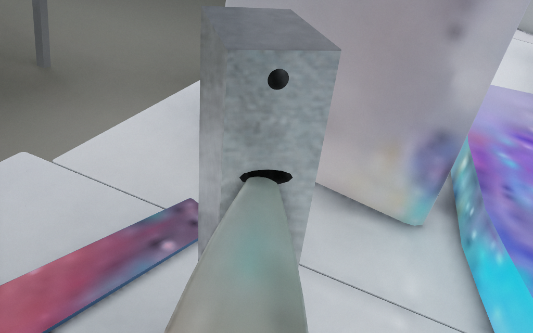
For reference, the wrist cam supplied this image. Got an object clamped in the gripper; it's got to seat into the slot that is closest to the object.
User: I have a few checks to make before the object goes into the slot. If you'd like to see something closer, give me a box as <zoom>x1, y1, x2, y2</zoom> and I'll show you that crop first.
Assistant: <zoom>150, 63, 420, 333</zoom>
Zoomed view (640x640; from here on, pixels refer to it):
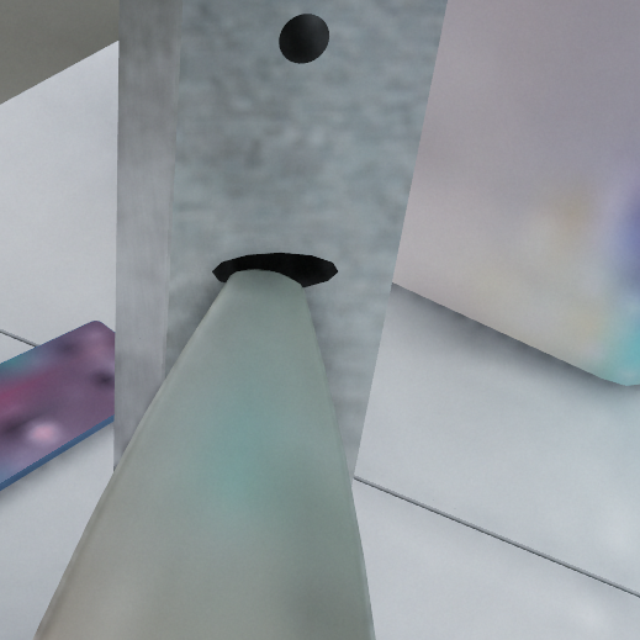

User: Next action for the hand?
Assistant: Tilt the object's tail end 17 degrees right and 10 degrees farther from the camera, pivoting on its leading end. Shift the object 0.9 mm right and 2.8 mm farther from the camera. Then guide it straight in.
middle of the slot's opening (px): [276, 271]
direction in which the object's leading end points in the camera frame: [0.08, -0.51, 0.85]
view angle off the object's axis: 33 degrees
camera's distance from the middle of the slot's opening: 9.8 cm
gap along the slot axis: 3.6 mm
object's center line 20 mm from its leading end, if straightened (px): [334, 422]
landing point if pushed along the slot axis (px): [258, 255]
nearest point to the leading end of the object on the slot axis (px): [286, 292]
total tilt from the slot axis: 20 degrees
